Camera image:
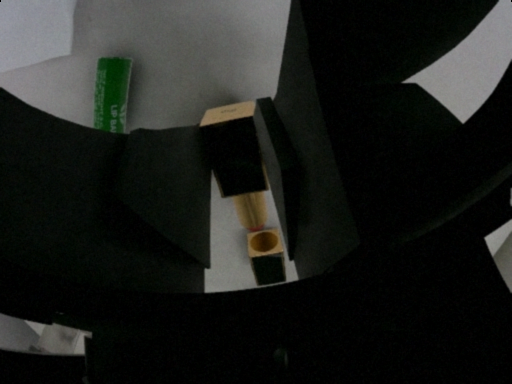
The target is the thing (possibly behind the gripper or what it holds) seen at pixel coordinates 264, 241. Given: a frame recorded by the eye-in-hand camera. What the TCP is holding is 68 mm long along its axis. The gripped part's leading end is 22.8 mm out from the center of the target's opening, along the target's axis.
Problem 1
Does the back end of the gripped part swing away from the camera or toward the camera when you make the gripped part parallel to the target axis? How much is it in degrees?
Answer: away, 6 deg
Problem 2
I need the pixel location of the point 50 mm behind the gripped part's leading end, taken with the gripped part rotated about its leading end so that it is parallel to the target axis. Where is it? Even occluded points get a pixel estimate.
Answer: (238, 143)
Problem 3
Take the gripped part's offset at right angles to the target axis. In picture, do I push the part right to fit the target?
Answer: Yes
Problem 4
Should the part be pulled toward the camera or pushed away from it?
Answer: pushed
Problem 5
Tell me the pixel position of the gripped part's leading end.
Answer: (254, 223)
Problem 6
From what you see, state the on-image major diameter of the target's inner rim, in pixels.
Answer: 28 px
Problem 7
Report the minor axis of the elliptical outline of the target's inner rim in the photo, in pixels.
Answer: 20 px
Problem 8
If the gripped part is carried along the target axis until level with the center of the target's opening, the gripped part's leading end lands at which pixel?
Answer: (260, 249)
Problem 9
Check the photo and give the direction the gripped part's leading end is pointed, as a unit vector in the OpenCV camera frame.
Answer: [0.16, 0.77, 0.61]
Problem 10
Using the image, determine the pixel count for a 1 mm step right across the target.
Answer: 1.5
